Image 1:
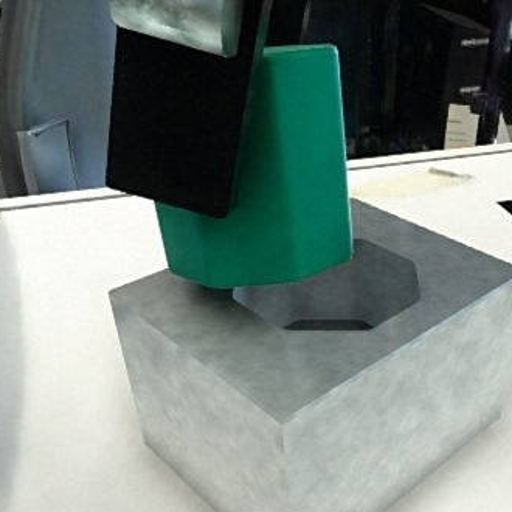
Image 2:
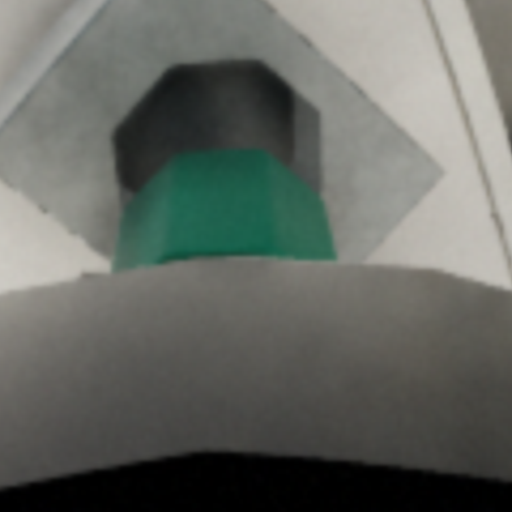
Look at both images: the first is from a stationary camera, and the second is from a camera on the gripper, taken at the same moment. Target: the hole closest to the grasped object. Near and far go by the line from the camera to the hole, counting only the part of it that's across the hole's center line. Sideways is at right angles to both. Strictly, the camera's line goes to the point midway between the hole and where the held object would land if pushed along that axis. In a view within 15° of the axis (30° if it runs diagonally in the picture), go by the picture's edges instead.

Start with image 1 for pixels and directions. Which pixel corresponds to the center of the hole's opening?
x=327, y=279
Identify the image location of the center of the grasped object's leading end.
x=264, y=255
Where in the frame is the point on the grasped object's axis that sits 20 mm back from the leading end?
x=250, y=162
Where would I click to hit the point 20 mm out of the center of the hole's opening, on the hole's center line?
x=326, y=194
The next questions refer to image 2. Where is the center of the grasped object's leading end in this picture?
x=225, y=241
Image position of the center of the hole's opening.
x=220, y=165
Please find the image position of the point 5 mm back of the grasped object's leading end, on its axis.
x=225, y=253
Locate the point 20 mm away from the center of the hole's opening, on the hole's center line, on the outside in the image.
x=238, y=198
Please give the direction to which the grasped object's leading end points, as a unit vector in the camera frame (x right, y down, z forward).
[0.04, -0.47, 0.88]
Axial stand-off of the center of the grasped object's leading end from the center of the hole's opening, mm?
5.3 mm
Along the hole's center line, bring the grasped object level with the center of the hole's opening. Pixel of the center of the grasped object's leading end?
x=220, y=231
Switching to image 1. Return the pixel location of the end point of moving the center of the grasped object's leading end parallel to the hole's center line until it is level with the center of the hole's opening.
x=265, y=277
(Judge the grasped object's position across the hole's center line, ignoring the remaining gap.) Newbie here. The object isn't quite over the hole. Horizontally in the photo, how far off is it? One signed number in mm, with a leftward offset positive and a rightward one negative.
+13.6 mm
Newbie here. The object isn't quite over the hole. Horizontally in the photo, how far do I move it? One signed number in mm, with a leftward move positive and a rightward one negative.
-13.6 mm
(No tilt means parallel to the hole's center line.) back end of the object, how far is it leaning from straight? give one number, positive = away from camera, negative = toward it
+9.5°
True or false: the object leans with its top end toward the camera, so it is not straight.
False
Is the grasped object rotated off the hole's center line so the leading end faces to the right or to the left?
Right
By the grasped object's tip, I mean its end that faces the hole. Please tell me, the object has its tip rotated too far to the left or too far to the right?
Too far to the right.
